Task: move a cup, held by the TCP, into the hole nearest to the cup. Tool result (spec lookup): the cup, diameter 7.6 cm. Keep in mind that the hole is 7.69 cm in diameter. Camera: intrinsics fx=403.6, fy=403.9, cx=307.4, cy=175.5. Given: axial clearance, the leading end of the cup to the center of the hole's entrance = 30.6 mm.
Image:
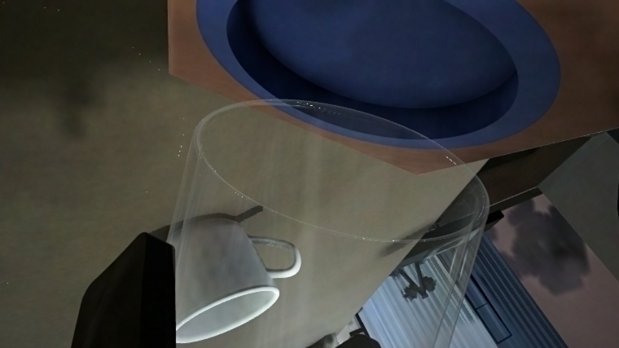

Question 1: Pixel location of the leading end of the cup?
(333, 188)
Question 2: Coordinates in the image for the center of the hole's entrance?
(361, 80)
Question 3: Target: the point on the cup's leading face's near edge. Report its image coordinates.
(356, 107)
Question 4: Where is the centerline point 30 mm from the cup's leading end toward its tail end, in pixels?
(302, 301)
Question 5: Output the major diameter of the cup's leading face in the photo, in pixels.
304 px
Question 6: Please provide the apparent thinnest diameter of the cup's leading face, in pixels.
126 px
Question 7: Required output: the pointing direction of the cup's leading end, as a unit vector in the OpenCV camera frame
[0.26, -0.88, 0.40]
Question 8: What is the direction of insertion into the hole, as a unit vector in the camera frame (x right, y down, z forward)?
[0.28, -0.93, 0.23]
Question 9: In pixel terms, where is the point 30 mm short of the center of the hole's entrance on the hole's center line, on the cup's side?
(332, 182)
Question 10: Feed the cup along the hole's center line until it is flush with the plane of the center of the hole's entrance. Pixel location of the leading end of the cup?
(362, 86)
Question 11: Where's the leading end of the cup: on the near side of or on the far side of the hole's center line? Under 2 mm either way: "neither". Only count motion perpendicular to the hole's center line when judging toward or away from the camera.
Far side
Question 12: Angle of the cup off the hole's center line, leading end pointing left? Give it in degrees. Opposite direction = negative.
0.9
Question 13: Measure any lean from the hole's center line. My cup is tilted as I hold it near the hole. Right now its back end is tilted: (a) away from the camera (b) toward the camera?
b
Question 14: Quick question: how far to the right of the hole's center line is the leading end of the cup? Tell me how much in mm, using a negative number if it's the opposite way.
0.6
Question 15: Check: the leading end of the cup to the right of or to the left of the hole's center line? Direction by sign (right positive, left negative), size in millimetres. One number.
0.6
